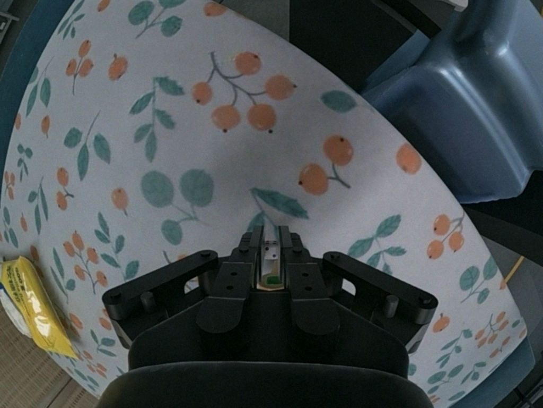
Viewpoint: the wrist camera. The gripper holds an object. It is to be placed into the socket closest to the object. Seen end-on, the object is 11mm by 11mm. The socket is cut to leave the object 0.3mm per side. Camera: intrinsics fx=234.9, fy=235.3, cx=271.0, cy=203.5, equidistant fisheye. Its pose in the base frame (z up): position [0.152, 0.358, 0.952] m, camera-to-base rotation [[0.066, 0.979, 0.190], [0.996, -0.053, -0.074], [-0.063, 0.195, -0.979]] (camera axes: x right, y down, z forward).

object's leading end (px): (270, 257)
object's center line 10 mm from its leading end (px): (271, 243)
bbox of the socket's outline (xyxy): [265, 275, 283, 284]
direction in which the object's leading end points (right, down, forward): [-0.01, 0.99, 0.13]
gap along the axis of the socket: 15.8 mm
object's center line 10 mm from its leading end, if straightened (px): (269, 243)
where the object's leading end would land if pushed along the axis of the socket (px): (272, 277)

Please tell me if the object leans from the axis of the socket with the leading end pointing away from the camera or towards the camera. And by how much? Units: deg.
towards, 3 degrees

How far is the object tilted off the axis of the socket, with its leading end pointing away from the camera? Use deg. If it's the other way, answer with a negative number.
-3

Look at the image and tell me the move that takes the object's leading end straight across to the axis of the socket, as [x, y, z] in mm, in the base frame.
[0.0, 1.9, 4.6]

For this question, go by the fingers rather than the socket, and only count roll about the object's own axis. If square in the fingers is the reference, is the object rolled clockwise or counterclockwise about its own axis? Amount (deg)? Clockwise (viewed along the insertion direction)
Unclear from this view: somewhere between 12 degrees clockwise and 18 degrees counterclockwise. A closer look or another angle would help.

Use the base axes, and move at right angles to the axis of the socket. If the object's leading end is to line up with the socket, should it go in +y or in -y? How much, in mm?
+y, 1.9 mm

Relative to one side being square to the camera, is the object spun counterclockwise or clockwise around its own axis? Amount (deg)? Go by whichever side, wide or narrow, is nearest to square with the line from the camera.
Can't tell exactly from this view: probably between 28 degrees clockwise and 2 degrees counterclockwise. A closer look or another angle would help.

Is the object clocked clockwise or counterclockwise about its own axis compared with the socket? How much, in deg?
Unclear from this view: somewhere between 13 degrees clockwise and 17 degrees counterclockwise. A closer look or another angle would help.

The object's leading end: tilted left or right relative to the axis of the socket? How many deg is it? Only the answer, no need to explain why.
left, 5 degrees

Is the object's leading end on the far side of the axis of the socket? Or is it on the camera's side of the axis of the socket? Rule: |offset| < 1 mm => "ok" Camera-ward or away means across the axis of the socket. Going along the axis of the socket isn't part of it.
far side

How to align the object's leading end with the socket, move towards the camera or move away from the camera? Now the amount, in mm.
towards, 4.8 mm
